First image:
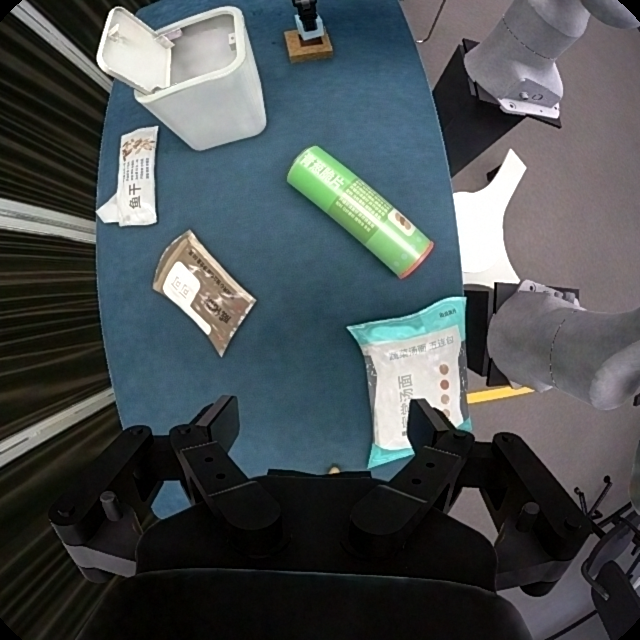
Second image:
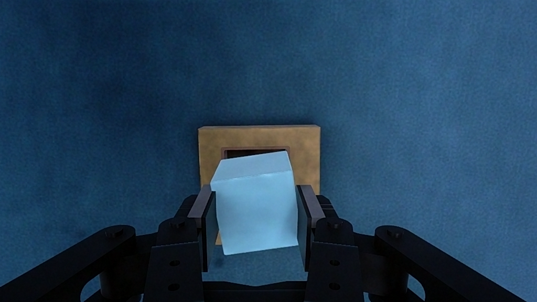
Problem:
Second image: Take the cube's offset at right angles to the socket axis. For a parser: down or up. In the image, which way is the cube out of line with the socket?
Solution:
up
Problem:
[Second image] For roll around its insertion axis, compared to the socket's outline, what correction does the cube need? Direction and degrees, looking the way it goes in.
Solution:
Clockwise 7°
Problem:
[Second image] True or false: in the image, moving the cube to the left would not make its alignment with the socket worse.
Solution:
True
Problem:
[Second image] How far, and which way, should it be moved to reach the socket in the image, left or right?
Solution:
2 mm left
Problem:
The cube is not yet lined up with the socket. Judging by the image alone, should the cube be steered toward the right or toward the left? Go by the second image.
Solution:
Toward the left
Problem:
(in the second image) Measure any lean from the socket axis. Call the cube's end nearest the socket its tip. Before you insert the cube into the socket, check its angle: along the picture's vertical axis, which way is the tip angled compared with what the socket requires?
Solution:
Up
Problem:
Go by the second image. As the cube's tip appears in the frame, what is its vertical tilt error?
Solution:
Tip tilted up
